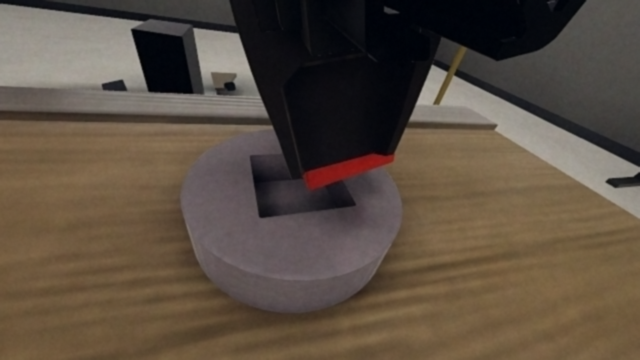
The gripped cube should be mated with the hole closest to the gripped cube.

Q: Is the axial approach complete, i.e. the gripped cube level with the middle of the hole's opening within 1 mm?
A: no

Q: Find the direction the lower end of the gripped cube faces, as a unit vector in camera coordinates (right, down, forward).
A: [0.08, 0.69, 0.72]

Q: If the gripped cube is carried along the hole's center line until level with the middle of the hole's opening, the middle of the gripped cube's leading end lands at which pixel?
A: (329, 171)

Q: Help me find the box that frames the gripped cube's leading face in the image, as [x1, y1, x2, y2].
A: [283, 117, 394, 191]

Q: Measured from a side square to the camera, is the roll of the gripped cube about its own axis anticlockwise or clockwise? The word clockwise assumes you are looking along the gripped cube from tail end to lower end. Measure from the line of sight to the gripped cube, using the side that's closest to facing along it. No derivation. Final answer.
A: anticlockwise

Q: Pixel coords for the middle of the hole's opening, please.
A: (299, 178)

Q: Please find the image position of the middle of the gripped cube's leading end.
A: (334, 149)

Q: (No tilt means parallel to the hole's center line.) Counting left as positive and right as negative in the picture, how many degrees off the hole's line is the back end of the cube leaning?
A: 12°

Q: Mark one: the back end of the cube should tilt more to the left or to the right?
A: right

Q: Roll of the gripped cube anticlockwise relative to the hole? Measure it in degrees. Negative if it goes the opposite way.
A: 4

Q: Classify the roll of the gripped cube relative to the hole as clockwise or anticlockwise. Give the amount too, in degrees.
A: anticlockwise, 4°

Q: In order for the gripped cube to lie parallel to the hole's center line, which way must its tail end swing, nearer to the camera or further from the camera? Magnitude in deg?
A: further, 9°

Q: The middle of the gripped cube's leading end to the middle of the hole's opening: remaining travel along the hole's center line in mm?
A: 9.9 mm

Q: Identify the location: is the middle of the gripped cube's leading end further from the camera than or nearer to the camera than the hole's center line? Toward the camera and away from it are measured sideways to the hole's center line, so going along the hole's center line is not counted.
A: further

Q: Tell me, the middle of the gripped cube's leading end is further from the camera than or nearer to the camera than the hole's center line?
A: further
